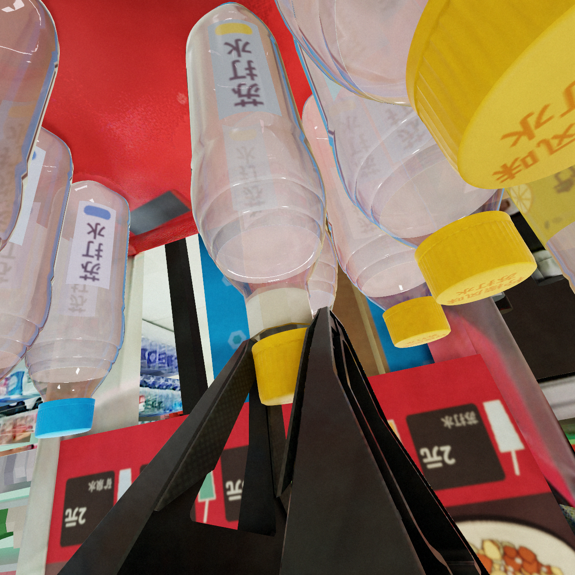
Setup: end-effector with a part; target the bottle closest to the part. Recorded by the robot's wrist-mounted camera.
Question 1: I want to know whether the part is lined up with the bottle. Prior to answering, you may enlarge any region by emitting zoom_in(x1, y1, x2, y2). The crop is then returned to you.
zoom_in(240, 280, 390, 430)
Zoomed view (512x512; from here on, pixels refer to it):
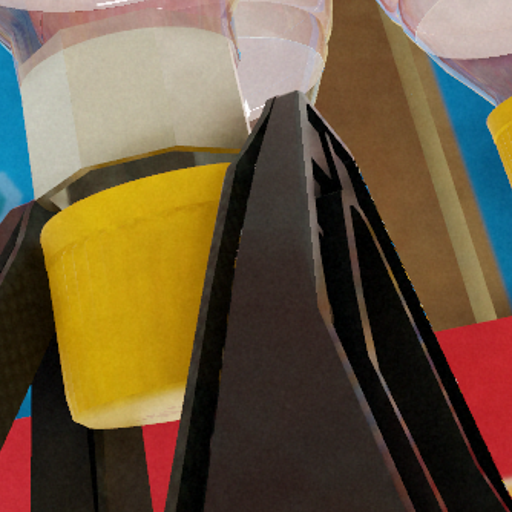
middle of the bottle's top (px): (151, 186)
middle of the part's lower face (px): (186, 214)
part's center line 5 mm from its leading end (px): (195, 260)
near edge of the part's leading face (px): (180, 169)
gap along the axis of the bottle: 4.4 mm
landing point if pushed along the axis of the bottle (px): (178, 174)
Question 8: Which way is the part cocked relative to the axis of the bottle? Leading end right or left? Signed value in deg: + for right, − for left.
0
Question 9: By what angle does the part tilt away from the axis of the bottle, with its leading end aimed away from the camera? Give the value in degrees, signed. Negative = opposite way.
1
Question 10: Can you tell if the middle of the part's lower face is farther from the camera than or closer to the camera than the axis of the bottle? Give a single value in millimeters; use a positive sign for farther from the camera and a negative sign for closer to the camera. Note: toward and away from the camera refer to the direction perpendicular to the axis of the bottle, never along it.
-2.6
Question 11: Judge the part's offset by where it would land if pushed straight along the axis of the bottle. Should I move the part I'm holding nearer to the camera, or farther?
I should move it farther.
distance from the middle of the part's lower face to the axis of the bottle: 4.1 mm
